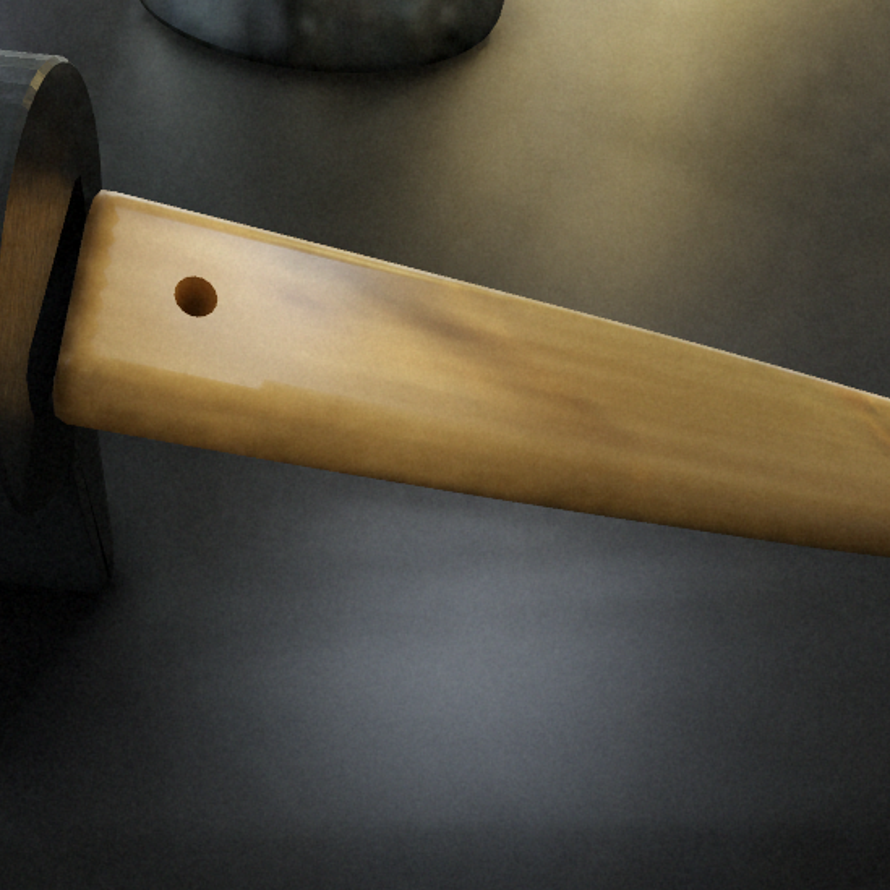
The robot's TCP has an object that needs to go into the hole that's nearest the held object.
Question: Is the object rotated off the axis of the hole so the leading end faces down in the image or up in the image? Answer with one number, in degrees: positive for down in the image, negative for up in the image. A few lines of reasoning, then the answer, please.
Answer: Leading end at [69, 300]
50 mm back along its center line: [512, 386]
If it were straight, that would be at [546, 355]
The difference has a component of 36.3 px down in the image
At about 9.42 px/mm, that's 36.3 / 9.42 = 3.9 mm
Its back end leans asin(3.9 / 50) = 4° that way, so its leading end points up in the image
Final answer: -4
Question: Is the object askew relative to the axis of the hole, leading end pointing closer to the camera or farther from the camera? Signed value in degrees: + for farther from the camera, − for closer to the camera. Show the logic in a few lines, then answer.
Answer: If it were straight, the object would be seen about 78° from end-on
It's seen about 87° from end-on
Its back end leans 87 - 78 = 9° farther from the camera, so its leading end points closer to the camera
Final answer: -9
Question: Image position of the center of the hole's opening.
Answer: [59, 299]
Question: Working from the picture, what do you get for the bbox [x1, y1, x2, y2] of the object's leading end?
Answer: [48, 191, 89, 416]
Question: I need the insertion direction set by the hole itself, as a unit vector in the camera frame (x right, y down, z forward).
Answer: [-0.99, -0.12, 0.04]
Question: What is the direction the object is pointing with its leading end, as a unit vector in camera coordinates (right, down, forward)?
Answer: [-0.98, -0.16, -0.13]
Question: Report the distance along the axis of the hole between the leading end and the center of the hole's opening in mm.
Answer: 1.1 mm
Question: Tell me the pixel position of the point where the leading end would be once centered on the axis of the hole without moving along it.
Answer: [69, 300]
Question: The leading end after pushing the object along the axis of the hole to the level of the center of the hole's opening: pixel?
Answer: [59, 299]
